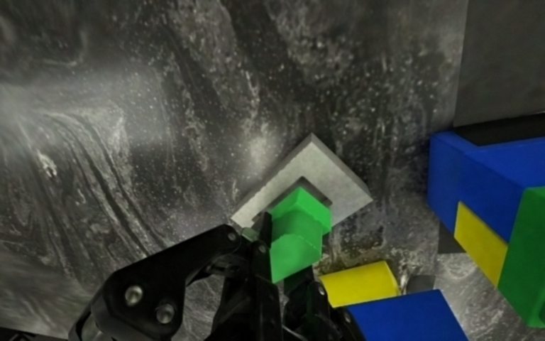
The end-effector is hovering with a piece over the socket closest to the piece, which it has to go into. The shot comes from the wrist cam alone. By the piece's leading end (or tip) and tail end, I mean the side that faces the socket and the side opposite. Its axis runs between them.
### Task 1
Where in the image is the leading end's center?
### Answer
[288, 219]

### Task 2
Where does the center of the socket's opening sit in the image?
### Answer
[289, 212]

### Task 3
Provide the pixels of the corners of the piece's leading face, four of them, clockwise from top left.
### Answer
[251, 226], [299, 185], [331, 211], [278, 246]

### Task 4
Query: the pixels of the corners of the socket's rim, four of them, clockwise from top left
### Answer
[250, 219], [302, 175], [333, 203], [278, 242]

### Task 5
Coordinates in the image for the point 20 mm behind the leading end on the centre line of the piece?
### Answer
[283, 239]

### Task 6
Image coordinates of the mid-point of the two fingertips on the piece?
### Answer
[279, 234]

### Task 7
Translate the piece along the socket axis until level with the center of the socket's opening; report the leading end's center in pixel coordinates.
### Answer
[289, 209]

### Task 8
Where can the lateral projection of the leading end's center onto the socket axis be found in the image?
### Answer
[287, 221]

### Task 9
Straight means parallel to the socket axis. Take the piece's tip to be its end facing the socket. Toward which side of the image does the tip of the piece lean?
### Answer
Right

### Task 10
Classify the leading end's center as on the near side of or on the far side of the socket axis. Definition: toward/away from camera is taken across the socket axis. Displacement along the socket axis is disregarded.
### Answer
Near side

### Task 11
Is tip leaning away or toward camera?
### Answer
toward

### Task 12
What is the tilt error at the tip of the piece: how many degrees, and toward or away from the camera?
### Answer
5° toward the camera

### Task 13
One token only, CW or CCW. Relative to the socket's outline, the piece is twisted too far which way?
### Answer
CCW
